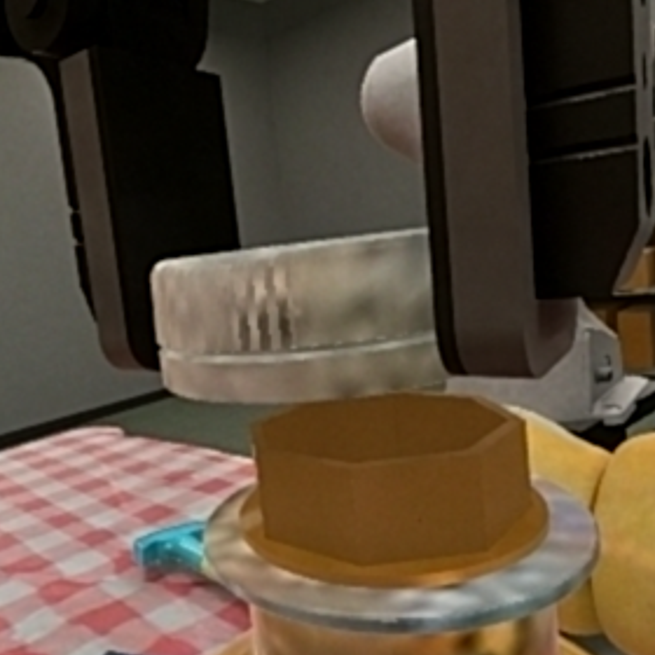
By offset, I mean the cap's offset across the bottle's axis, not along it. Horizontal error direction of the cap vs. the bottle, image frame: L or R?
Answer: L
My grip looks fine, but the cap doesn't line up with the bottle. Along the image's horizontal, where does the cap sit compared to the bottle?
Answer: To the left of it.
